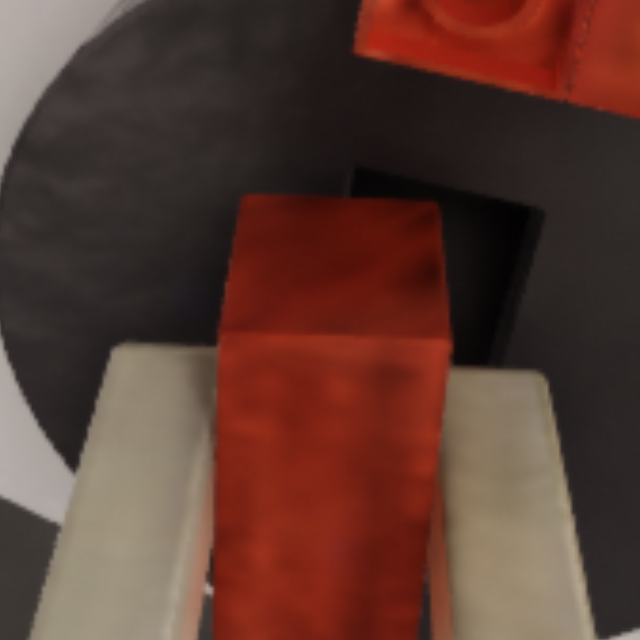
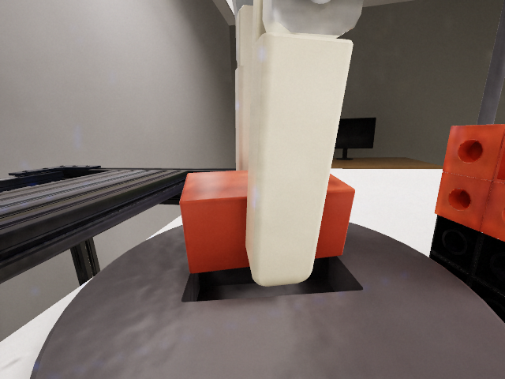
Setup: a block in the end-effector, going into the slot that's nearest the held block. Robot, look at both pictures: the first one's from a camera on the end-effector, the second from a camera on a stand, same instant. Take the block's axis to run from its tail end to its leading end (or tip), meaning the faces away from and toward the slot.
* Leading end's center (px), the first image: (329, 360)
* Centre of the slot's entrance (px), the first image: (408, 347)
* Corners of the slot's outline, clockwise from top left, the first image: (349, 163), (547, 210), (460, 510), (288, 466)
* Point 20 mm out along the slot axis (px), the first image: (391, 447)
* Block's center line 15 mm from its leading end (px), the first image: (326, 437)
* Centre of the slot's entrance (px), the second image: (268, 269)
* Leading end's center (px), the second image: (262, 242)
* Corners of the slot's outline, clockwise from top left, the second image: (196, 253), (329, 246), (364, 290), (179, 302)
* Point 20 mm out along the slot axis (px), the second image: (267, 221)
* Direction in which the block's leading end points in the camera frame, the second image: [0.00, 0.92, 0.39]
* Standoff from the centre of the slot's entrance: 0.6 cm
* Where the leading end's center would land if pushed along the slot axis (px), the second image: (262, 253)
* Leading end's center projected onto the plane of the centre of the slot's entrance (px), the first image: (336, 335)
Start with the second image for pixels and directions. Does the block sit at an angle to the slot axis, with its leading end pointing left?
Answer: Yes
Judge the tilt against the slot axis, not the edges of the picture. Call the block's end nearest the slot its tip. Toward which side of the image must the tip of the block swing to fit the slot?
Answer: Right
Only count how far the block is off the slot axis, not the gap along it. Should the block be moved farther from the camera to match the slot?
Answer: No
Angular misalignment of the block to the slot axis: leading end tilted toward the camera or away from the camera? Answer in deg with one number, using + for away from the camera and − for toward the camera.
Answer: +9
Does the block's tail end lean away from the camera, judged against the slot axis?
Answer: No
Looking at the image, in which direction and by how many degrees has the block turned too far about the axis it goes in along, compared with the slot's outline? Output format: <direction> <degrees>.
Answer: counterclockwise 6
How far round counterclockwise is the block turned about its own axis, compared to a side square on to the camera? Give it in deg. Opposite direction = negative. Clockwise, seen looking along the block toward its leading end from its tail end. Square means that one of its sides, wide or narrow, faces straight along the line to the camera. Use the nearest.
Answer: +13
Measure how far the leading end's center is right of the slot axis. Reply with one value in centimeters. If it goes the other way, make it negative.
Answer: -0.2
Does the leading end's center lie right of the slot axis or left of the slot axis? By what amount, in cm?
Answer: Left, 0.2 cm
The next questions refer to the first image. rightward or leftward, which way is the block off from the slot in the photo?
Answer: leftward
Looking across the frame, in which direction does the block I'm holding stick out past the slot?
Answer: To the left.
